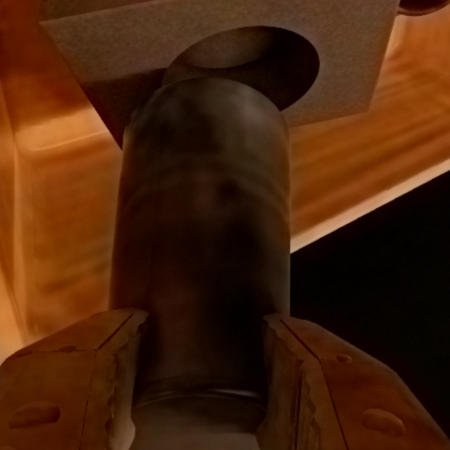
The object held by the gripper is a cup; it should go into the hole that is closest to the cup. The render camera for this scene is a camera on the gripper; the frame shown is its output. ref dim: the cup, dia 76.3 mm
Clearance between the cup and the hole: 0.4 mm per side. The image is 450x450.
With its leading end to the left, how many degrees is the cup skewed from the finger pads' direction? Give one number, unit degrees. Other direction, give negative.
1

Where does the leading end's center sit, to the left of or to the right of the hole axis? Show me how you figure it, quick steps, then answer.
Leading end at [207, 148], hole at [242, 82]
Gap along the axis ≈ 25.5 mm
Pushed straight in, it lands at [200, 101]
Its miss has a component of 44.6 px to the left
Scale that way ≈ 2.09 px/mm
Offset = 44.6 / 2.09 = 21.3 mm
Final answer: left

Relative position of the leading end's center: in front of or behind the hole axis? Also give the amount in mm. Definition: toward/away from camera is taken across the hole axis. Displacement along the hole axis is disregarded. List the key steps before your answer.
Leading end at [207, 148], hole at [242, 82]
Gap along the axis ≈ 25.5 mm
Pushed straight in, it lands at [200, 101]
Its miss has a component of 10.5 px away from the viewer
Scale that way ≈ 1.17 px/mm
Offset = 10.5 / 1.17 = 9.0 mm
Final answer: 9.0 mm behind

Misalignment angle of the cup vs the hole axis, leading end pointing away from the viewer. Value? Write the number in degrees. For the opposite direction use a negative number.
23

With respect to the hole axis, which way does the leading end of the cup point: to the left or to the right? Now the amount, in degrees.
6 degrees right

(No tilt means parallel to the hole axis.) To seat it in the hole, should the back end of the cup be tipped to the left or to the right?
right

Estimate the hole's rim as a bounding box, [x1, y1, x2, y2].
[161, 26, 319, 125]

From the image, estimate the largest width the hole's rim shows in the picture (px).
161

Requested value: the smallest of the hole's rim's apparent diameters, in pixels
94

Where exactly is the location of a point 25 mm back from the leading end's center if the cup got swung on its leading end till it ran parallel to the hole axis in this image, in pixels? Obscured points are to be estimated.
[216, 201]
